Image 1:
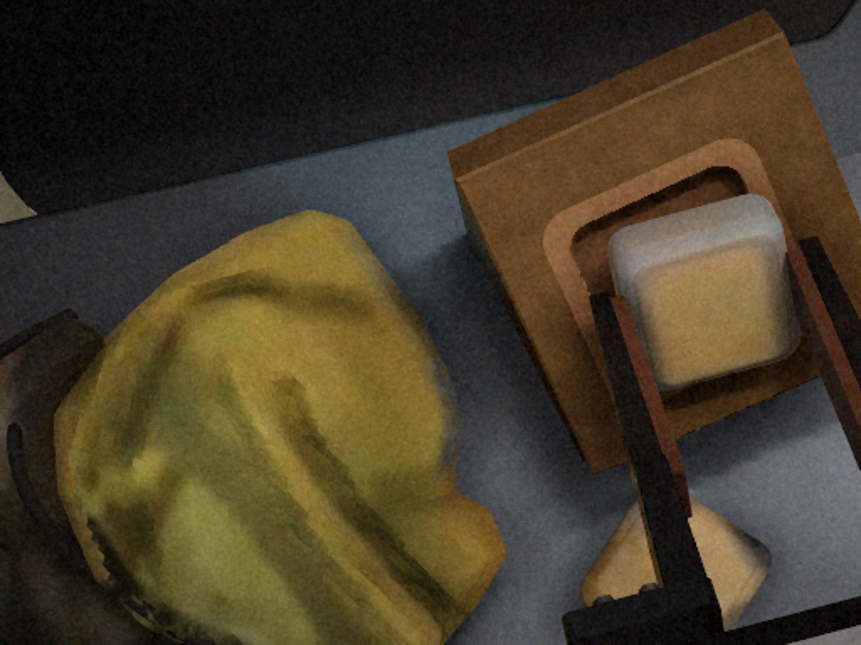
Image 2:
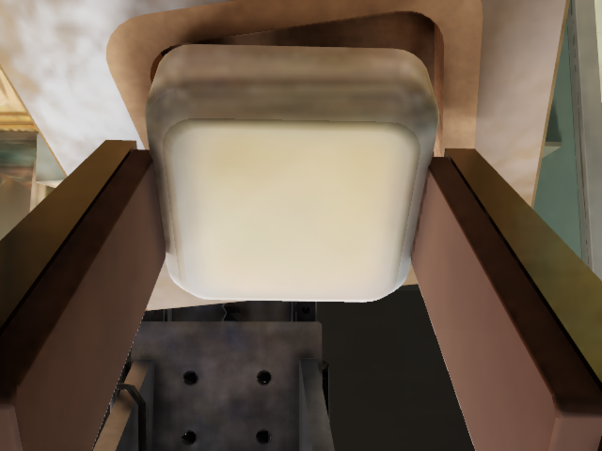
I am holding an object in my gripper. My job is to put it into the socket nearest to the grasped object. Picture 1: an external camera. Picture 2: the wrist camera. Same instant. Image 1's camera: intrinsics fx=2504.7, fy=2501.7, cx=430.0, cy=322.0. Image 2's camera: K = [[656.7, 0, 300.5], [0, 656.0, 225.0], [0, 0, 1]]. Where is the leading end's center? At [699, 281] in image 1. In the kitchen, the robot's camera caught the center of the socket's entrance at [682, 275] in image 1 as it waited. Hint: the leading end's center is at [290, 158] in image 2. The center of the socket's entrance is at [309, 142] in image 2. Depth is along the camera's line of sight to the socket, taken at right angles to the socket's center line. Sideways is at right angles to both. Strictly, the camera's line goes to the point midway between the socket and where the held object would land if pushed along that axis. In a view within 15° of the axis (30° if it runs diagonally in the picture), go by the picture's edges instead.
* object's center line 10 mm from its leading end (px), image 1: [710, 304]
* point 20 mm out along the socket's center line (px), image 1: [700, 310]
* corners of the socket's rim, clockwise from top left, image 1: [561, 233], [734, 156], [801, 316], [633, 390]
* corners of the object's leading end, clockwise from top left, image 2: [152, 37], [434, 46], [397, 250], [178, 245]
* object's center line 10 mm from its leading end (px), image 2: [290, 204]
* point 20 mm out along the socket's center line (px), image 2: [312, 254]
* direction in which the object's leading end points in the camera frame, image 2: [0.00, -0.66, 0.75]
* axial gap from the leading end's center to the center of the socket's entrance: 3.8 mm
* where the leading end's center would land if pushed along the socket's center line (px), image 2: [290, 139]
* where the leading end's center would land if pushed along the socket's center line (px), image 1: [695, 274]
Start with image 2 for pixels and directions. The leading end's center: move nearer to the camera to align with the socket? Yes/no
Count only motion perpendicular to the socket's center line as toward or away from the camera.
no
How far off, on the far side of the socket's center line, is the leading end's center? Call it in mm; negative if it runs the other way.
-0.6
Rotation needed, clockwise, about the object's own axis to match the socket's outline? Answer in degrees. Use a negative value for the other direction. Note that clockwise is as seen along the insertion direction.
-11
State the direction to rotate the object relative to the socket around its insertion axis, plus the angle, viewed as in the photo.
counterclockwise, 11°
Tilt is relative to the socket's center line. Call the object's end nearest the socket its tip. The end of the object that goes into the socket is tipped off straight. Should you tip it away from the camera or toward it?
toward
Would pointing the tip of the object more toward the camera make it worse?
No
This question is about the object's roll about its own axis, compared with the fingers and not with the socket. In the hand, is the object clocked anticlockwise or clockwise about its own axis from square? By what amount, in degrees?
0°
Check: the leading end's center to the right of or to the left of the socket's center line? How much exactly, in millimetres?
left, 2.6 mm
